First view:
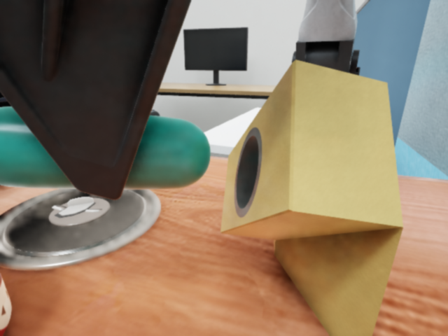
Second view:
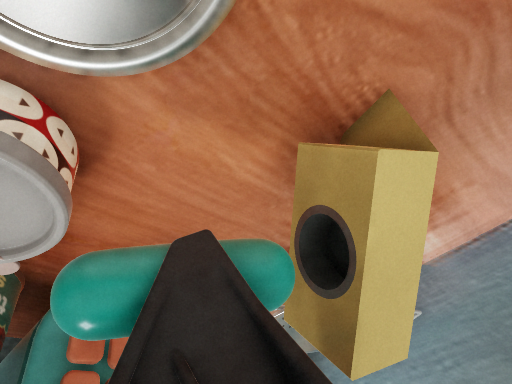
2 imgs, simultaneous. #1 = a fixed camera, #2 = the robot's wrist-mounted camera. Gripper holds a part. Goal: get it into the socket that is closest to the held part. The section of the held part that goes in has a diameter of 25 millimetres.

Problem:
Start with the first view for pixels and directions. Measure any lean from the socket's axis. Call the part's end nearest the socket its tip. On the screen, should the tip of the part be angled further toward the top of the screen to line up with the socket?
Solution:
No
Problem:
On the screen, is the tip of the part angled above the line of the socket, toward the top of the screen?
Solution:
Yes
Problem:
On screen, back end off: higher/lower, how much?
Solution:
Lower, 8°
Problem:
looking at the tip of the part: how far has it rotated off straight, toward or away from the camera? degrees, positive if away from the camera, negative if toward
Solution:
+4°
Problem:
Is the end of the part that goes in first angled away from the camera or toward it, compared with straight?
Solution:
away
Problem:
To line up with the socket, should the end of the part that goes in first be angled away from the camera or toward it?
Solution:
toward
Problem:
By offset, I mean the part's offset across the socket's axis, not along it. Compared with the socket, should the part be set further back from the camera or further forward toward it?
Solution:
Further back
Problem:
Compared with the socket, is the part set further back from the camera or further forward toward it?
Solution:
Further forward
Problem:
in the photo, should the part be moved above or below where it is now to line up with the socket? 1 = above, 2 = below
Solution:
2
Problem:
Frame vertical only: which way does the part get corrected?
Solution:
Toward the bottom
